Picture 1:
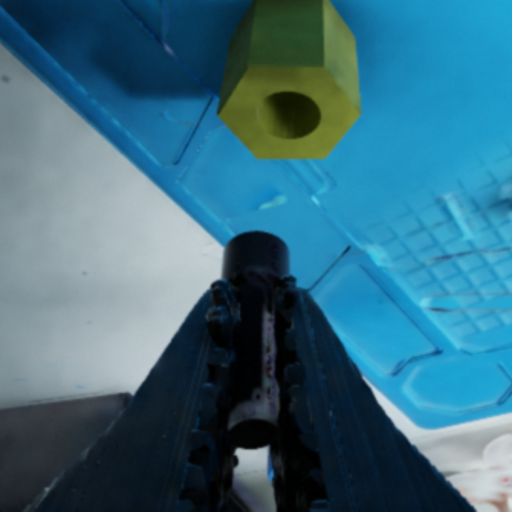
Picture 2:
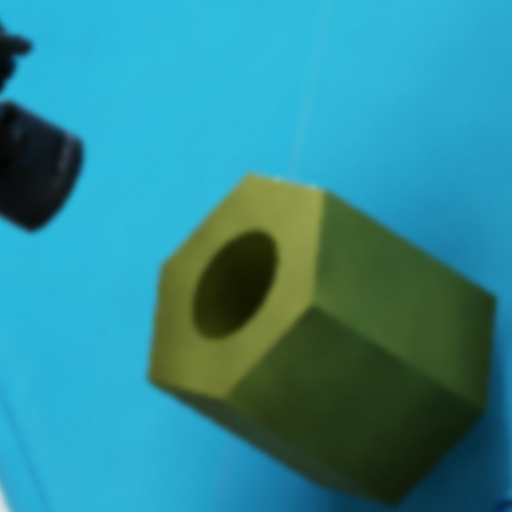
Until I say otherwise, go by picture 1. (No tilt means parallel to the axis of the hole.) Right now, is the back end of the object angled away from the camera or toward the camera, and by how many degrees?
Toward the camera, 10 degrees
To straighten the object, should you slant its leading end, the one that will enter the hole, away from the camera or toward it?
toward
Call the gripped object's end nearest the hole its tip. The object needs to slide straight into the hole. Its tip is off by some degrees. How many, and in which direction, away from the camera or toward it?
10 degrees, away from the camera.
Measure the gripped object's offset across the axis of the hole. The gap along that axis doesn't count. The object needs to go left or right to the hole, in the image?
Right
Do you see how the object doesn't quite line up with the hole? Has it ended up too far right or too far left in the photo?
It's ended up too far left.
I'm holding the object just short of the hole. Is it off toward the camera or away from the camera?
It's off away from the camera.
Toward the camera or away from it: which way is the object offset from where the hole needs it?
Away
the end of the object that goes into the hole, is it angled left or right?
left
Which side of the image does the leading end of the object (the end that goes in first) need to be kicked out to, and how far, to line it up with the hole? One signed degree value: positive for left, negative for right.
-3°
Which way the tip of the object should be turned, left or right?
It should be turned to the right.
